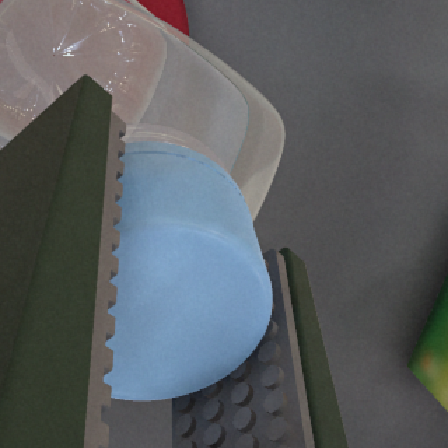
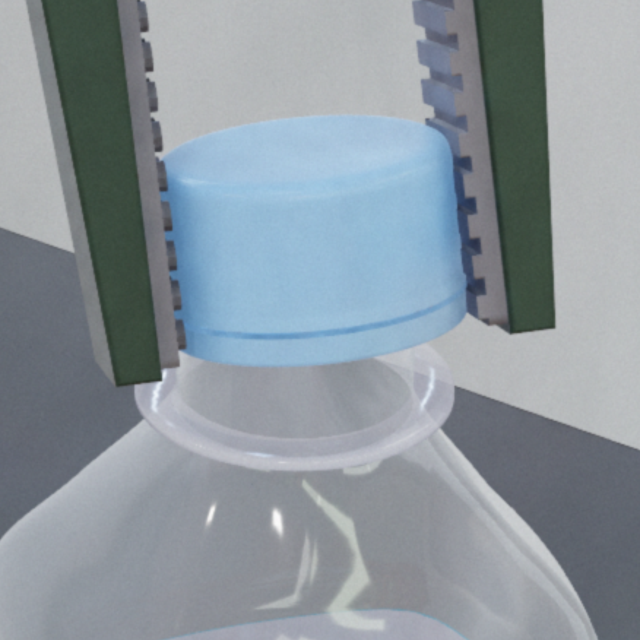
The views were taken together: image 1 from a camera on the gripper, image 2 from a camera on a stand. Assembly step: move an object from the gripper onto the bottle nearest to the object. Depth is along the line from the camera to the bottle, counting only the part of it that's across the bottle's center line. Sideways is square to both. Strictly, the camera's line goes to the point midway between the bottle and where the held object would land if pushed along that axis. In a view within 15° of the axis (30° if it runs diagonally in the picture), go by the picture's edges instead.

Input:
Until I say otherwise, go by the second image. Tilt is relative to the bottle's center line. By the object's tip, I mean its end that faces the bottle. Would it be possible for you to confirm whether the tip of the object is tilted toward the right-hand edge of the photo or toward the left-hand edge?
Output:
It is tilted toward the right-hand edge.

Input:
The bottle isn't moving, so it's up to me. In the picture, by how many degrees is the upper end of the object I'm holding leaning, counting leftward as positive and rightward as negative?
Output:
6°

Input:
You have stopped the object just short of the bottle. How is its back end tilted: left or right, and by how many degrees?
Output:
Left, 6°

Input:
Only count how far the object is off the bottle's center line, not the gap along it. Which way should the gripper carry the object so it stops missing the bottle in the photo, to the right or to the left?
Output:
It should carry it to the left.

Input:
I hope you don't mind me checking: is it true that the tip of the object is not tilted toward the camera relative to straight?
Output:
No

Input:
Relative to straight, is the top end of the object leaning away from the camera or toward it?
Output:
It leans 12 degrees away from the camera.

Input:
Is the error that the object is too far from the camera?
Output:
No

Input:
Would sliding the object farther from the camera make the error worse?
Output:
No

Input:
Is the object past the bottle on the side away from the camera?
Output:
No
